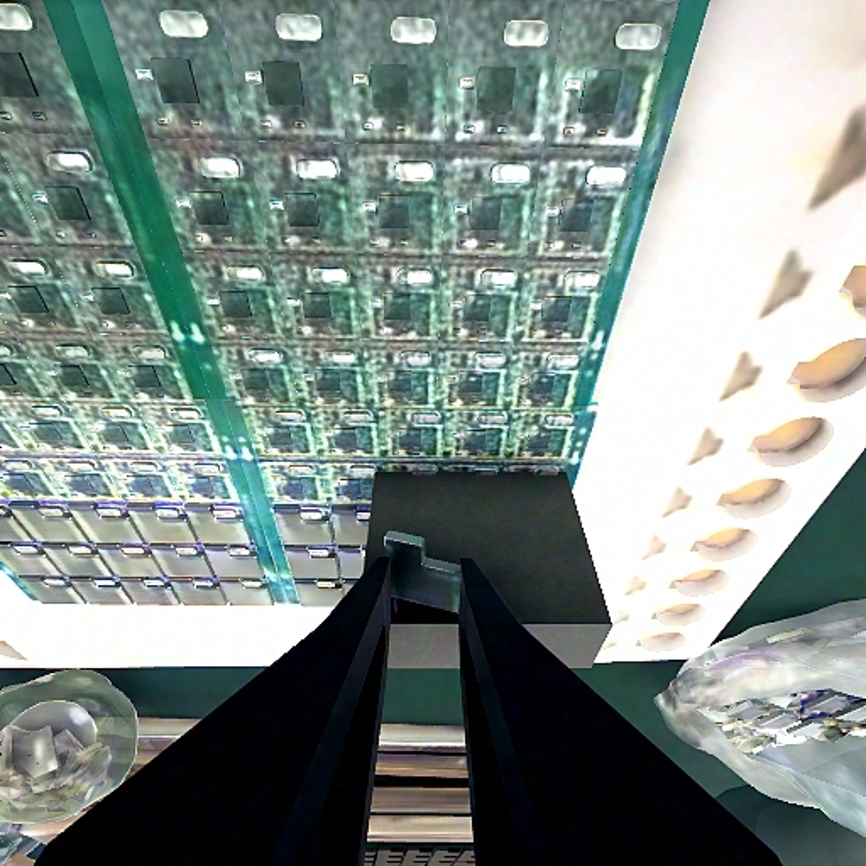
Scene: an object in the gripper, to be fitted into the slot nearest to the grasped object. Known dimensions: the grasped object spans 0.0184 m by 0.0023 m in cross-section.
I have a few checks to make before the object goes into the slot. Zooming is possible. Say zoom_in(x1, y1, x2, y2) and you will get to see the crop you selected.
zoom_in(320, 470, 570, 720)
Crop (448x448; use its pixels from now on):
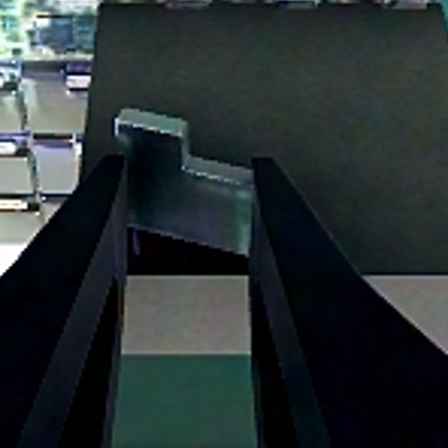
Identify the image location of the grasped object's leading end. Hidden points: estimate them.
(188,235)
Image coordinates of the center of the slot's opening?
(215,233)
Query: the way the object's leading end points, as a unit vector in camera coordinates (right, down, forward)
[-0.01, 0.84, 0.55]
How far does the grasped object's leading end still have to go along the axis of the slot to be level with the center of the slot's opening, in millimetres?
4 mm
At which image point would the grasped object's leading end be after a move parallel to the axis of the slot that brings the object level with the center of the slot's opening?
(188,249)
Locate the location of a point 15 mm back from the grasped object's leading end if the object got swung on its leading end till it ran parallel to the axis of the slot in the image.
(188,171)
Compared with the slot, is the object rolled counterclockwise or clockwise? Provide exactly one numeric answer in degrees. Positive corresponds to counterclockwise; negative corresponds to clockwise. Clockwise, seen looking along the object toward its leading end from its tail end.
-16
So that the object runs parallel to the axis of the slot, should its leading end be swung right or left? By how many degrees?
0 deg
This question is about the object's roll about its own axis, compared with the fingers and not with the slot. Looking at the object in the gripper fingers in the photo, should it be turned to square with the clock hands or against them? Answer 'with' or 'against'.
against
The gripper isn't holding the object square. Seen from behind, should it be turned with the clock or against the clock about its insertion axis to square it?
It should be turned against the clock.
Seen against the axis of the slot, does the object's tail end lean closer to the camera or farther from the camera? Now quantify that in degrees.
8 deg farther
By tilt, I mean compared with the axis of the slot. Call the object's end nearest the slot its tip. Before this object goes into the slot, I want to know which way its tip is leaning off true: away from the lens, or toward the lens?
Toward the lens
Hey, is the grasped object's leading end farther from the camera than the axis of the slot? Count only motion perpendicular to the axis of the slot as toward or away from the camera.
no
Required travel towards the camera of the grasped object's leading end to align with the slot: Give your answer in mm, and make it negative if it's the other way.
-3
